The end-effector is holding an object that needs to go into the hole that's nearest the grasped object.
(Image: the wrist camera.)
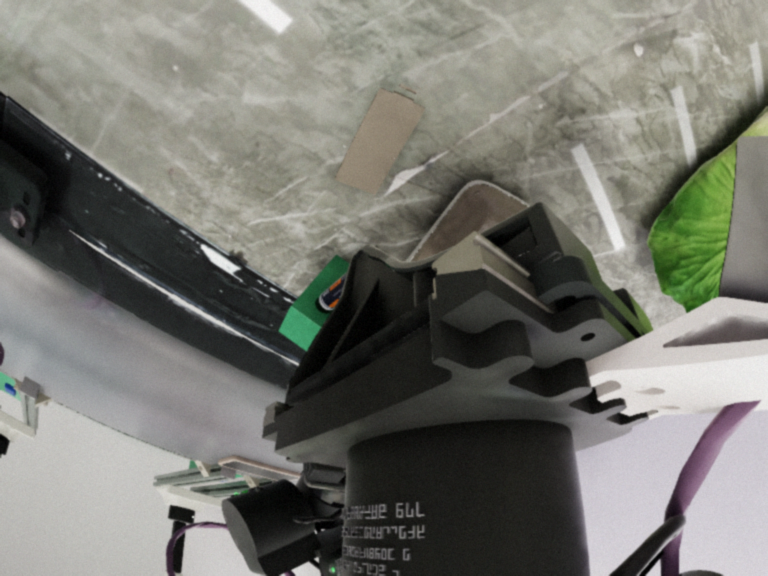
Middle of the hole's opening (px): [324, 305]
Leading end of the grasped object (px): [326, 301]
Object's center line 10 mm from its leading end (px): [336, 293]
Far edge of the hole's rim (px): [328, 298]
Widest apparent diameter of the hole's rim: 20 px
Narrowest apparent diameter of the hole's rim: 15 px
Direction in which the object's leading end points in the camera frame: [-0.61, 0.43, 0.66]
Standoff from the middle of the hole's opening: 3 mm
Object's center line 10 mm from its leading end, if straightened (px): [333, 290]
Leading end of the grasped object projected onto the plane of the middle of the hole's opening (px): [325, 304]
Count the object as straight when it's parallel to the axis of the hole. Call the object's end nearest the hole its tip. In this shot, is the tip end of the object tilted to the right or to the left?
It's tilted to the left.
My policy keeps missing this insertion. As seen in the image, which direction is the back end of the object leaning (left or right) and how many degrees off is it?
Right, 12.1 degrees
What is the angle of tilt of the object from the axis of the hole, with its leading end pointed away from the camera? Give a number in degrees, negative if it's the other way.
3.2
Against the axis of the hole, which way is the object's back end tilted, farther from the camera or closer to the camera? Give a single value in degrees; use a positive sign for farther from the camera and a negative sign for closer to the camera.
-3.2
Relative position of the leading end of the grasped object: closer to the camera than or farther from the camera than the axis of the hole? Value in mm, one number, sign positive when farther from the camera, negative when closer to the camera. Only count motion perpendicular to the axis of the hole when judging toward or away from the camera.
1
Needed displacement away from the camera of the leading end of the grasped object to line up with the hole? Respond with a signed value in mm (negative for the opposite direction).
-1
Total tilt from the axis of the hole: 12.5°
